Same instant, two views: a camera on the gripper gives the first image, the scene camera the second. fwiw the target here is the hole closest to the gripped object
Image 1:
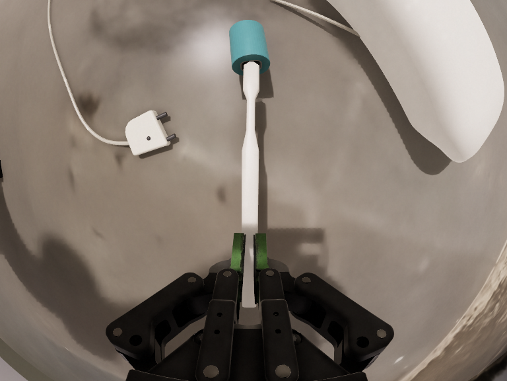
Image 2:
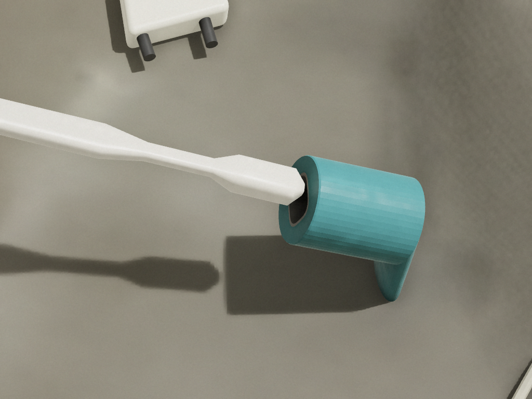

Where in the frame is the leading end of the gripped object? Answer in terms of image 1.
(251, 62)
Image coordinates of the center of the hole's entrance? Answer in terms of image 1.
(251, 66)
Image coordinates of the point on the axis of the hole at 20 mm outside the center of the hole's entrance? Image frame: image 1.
(253, 86)
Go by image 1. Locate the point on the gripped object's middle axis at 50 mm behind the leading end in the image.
(250, 123)
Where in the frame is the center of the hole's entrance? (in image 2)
(298, 199)
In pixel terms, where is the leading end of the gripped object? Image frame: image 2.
(302, 189)
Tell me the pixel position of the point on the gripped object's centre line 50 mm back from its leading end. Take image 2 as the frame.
(160, 155)
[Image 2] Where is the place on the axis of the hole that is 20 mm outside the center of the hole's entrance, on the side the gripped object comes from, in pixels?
(245, 188)
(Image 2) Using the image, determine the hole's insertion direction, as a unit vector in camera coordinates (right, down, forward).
[0.90, 0.18, 0.40]
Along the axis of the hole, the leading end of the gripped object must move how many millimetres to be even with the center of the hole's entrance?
2 mm
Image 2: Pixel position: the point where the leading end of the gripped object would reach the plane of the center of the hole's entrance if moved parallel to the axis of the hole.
(307, 190)
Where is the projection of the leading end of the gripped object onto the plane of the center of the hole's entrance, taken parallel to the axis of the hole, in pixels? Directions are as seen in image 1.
(251, 60)
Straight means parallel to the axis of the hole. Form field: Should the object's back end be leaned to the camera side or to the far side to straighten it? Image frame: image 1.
The back end should be leaned 7° to the camera side.
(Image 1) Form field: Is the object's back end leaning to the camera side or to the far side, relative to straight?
The back end leans 7° to the far side.
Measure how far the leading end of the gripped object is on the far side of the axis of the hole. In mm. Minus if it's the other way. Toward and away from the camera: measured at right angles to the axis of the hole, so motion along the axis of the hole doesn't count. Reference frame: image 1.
-7
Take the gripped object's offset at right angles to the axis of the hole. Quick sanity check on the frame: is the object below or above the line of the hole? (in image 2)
Above
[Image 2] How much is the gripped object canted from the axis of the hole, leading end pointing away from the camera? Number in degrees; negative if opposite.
-9
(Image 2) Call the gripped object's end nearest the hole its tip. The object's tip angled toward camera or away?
toward
